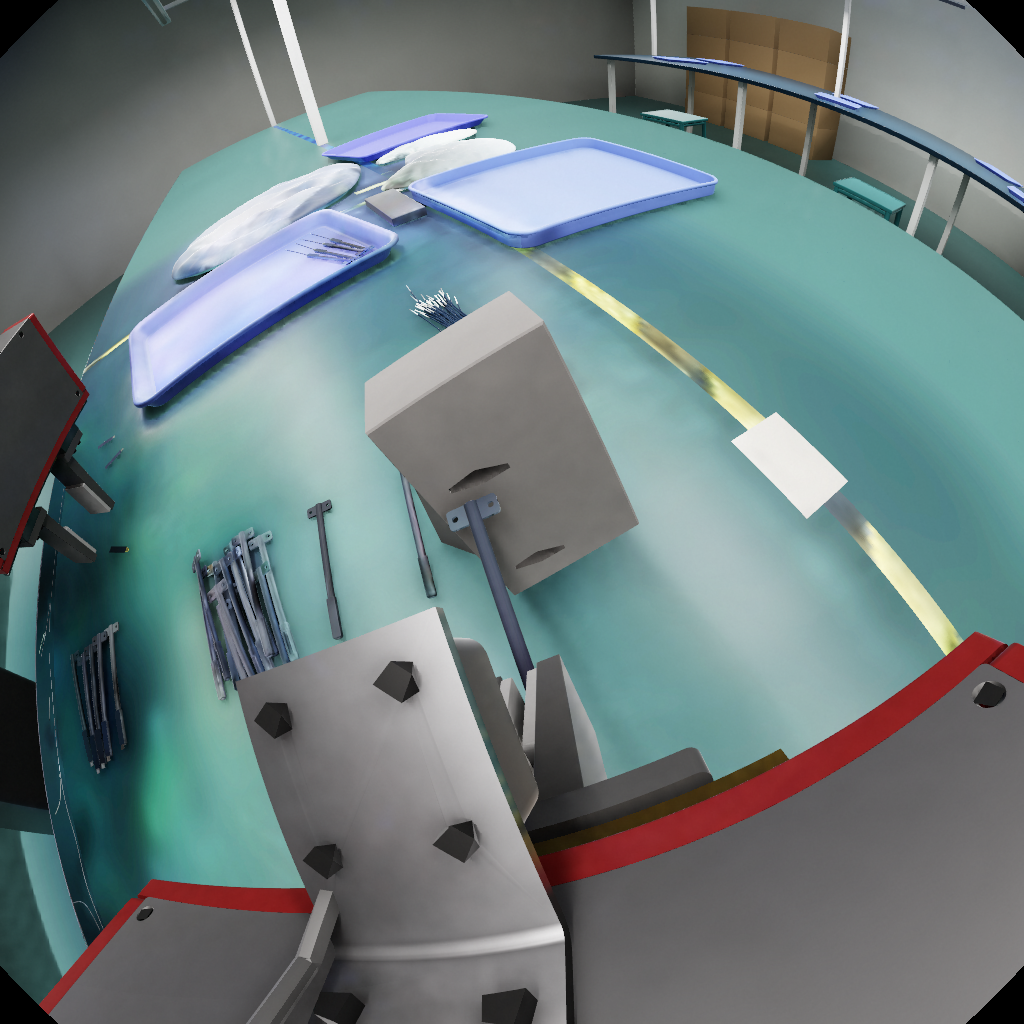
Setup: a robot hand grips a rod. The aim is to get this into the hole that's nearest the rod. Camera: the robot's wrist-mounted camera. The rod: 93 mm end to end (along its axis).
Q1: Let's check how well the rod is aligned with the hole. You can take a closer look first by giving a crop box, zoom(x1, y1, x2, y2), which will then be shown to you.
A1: zoom(350, 410, 650, 710)
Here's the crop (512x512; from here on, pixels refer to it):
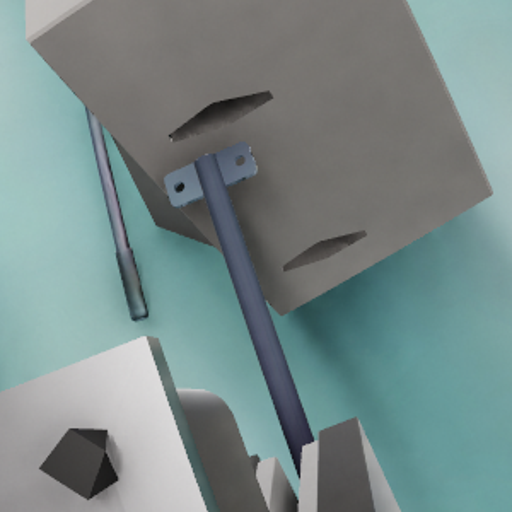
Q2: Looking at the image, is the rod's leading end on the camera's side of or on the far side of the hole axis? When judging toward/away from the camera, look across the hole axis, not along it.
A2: Far side
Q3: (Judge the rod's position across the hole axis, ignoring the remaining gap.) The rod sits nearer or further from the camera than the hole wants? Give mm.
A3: Further, 7 mm.
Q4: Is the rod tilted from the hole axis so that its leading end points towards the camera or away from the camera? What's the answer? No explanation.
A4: Towards
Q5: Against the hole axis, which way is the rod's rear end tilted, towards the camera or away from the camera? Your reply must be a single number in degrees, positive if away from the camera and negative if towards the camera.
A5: 21
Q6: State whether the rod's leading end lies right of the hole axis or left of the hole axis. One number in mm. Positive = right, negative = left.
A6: -6
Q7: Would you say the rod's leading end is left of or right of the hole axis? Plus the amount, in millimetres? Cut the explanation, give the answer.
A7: Left, 6 mm
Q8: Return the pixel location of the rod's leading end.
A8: [204, 158]
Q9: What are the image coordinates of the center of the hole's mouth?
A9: [219, 115]
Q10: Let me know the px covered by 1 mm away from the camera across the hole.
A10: 4.1
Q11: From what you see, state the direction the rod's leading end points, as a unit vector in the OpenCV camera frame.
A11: [-0.32, -0.84, 0.45]
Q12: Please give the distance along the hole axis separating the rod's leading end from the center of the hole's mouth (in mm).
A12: 2 mm
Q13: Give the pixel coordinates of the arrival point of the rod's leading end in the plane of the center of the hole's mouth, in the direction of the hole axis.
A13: [201, 151]
